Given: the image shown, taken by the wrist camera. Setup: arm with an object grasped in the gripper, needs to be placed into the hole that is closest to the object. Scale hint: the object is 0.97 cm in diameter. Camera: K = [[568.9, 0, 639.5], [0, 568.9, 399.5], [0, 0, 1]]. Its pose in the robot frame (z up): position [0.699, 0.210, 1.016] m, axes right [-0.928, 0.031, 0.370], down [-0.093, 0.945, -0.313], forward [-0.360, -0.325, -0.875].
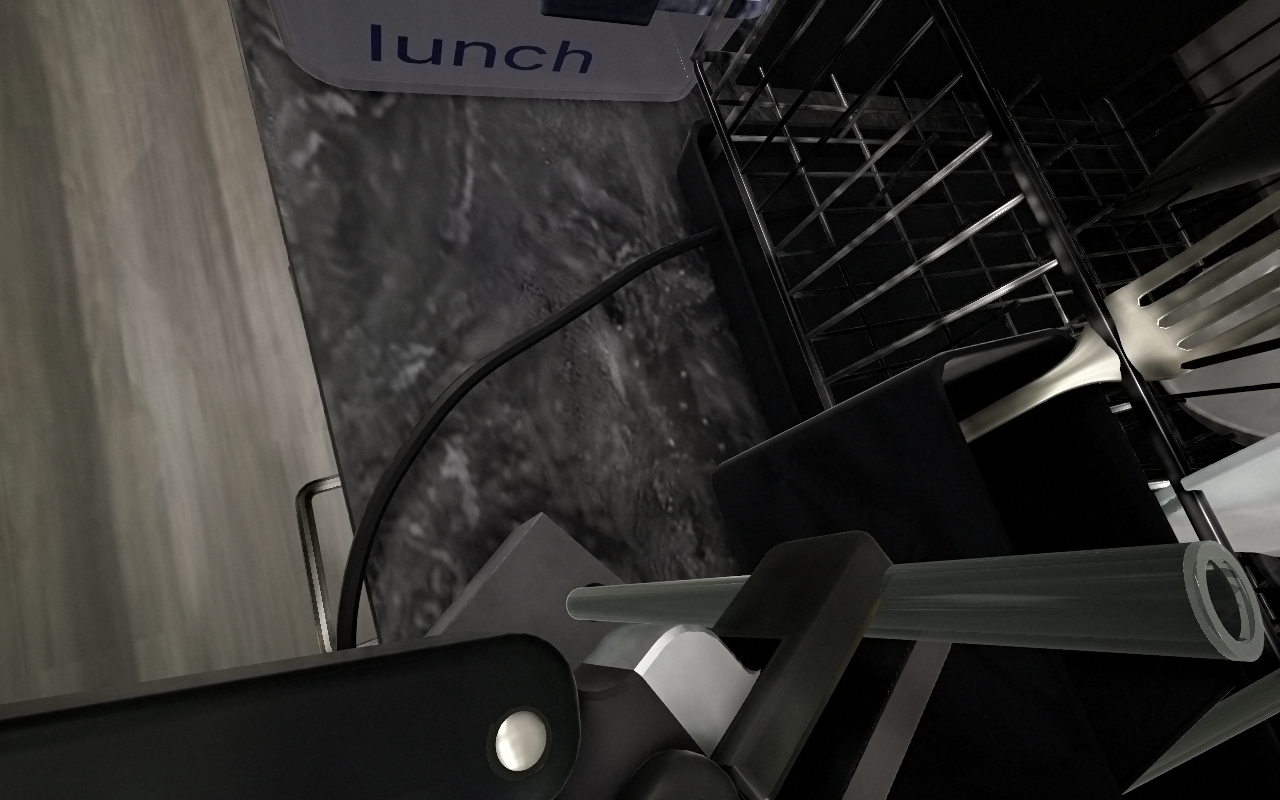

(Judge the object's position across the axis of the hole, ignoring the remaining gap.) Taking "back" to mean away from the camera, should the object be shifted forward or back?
back

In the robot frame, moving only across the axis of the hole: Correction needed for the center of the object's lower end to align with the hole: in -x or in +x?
-x

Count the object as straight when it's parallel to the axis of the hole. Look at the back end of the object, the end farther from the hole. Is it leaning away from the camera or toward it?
Away

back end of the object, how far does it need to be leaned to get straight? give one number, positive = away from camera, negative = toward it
-4°

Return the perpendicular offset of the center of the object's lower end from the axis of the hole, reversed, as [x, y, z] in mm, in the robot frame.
[-5.6, -0.3, 0.0]

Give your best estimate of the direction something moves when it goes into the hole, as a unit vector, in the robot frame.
[0.00, 0.00, -1.00]

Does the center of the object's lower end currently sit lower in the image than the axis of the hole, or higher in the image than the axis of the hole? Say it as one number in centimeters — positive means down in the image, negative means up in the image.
0.0

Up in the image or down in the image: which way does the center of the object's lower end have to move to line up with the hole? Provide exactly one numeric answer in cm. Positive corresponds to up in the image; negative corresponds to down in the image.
0.0

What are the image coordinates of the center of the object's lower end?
[580, 603]

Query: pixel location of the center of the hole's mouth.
[595, 602]

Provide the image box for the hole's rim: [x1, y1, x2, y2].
[577, 582, 612, 621]

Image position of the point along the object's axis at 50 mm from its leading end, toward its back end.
[649, 603]

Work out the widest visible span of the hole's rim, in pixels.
39 px

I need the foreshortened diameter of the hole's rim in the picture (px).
35 px

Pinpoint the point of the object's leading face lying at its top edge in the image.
[580, 587]

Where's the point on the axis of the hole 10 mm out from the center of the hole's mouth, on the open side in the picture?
[604, 602]

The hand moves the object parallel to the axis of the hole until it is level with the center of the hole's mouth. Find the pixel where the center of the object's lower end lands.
[578, 603]
